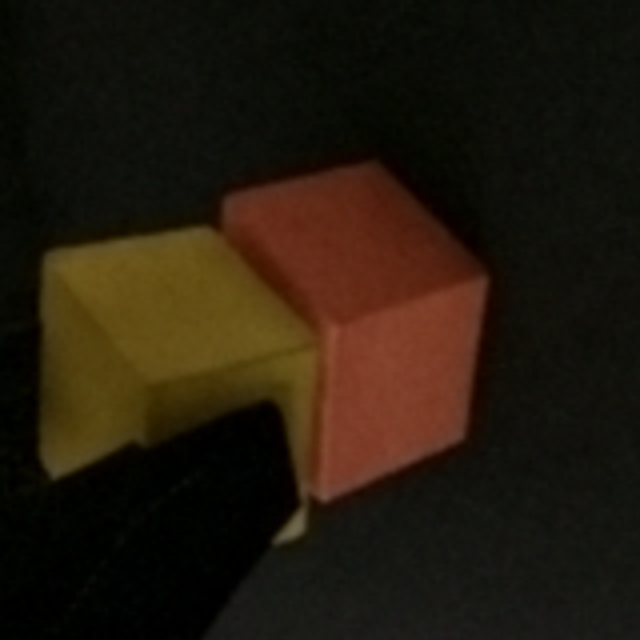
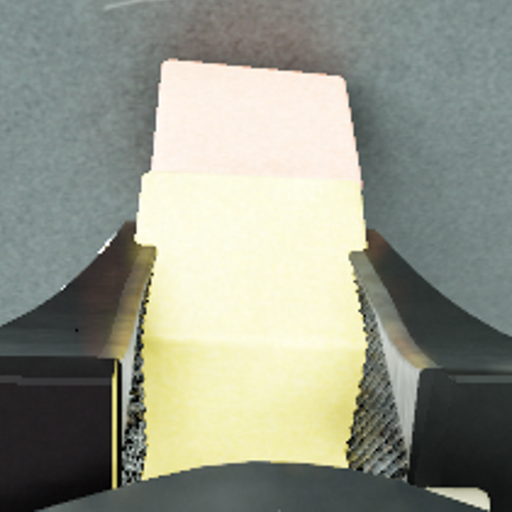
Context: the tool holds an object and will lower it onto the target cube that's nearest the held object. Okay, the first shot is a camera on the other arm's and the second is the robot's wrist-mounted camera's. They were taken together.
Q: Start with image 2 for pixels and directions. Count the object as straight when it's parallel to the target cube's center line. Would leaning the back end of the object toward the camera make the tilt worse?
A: No
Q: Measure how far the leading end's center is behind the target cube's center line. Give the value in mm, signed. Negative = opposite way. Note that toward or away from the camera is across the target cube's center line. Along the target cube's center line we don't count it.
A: -4.0
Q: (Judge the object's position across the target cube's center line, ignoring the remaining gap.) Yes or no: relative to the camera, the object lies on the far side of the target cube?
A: No
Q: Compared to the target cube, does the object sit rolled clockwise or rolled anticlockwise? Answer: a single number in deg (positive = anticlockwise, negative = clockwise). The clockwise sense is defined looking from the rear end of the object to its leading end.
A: 4
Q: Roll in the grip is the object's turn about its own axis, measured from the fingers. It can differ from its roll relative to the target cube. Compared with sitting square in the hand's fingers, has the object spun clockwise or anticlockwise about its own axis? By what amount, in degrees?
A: clockwise, 1 deg
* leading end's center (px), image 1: (254, 378)
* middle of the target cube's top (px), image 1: (266, 351)
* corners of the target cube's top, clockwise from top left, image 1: (221, 194), (333, 324), (321, 505), (209, 375)
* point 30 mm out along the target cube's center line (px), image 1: (121, 404)
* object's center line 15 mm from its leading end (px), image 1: (184, 397)
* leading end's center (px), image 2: (246, 249)
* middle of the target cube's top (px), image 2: (246, 257)
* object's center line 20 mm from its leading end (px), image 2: (245, 343)
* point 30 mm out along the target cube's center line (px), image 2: (247, 388)
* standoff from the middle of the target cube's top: 2.7 mm
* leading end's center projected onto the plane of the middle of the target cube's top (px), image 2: (246, 239)
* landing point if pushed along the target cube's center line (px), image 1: (267, 374)
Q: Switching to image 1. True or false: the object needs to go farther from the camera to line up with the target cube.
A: False
